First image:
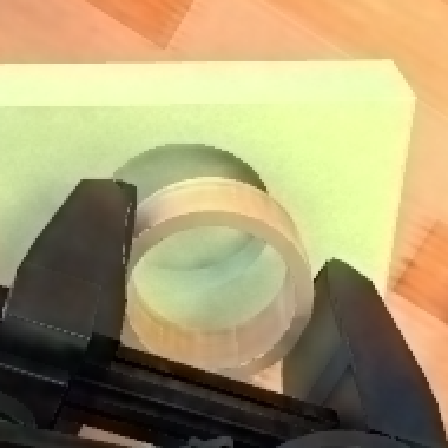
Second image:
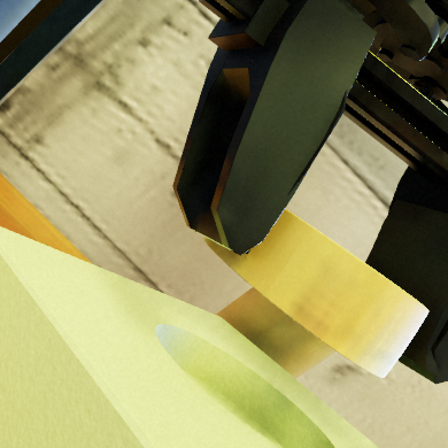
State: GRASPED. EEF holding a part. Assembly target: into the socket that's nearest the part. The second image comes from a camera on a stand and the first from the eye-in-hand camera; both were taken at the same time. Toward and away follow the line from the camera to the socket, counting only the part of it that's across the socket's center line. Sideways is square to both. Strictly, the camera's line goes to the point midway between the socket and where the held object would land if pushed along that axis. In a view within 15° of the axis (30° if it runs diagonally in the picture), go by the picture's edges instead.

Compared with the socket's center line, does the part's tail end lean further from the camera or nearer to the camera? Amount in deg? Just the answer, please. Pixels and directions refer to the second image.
nearer, 2°

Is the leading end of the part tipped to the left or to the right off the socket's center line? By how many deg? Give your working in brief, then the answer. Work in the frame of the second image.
Leading end at [286, 300]
10 mm back along its center line: [314, 260]
If it were straight, that would be at [309, 257]
The difference has a component of 5.4 px to the right
At about 5.44 px/mm, that's 5.4 / 5.44 = 1.0 mm
Its tail end leans asin(1.0 / 10) = 6° that way, so its leading end points to the left
Answer: left, 6°

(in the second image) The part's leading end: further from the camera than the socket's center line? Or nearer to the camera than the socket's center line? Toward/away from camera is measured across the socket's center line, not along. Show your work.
The second image: leading end at [286, 300], socket at [242, 387]
The first image: leading end at [209, 264], socket at [185, 221]
Let g be the gap along the axis, d the offset away from the second image's camera, and s the offset to the right in the second image
s ≈ -0.4 mm
In the second image it looks 18.7 mm out along the axis: 0.98 g + 0.22 d = 18.7
In the first image it looks 4.8 mm across the axis (right is positive): -0.88 d - 0.47 s = 4.8
Solving: g = 20.3 mm, d = -5.2 mm
Answer: nearer

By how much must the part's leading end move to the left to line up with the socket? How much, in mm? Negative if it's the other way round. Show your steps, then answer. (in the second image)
Leading end at [286, 300], socket at [242, 387]
Gap along the axis ≈ 20.4 mm
Pushed straight in, it lands at [238, 391]
Its miss has a component of 2.1 px to the left
Scale that way ≈ 5.52 px/mm
Offset = 2.1 / 5.52 = 0.4 mm
Answer: -0.4
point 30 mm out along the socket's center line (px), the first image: [188, 301]
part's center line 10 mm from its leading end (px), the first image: [210, 288]
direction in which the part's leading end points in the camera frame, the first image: [-0.03, -0.44, 0.90]
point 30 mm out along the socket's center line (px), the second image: [310, 259]
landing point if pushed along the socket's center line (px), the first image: [204, 213]

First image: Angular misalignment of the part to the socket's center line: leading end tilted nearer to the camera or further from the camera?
further

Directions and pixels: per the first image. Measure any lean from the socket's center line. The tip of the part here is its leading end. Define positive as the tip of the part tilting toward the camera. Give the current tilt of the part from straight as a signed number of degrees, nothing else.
-6
